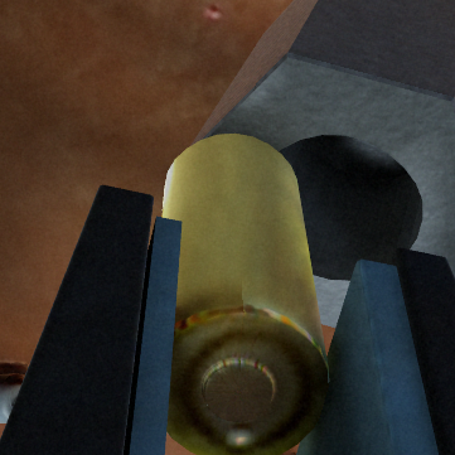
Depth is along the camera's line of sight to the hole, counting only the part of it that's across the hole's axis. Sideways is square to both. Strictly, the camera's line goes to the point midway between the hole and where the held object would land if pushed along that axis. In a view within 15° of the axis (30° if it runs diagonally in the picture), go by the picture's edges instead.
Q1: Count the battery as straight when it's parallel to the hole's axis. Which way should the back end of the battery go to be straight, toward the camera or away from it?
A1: Away from the camera, by 11°.
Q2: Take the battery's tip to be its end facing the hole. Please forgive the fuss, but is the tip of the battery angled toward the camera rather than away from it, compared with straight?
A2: No
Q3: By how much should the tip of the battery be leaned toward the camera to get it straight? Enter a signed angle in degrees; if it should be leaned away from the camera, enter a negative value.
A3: 11°
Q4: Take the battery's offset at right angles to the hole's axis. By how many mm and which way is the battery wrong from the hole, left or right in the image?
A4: 11.3 mm left
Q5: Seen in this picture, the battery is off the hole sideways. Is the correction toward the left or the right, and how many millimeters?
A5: Toward the right, 11.3 mm
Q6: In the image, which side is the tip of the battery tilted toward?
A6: Left
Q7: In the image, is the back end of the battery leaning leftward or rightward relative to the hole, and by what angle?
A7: Rightward, 11°
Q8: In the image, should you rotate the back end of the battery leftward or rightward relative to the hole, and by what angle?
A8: Leftward, 11°
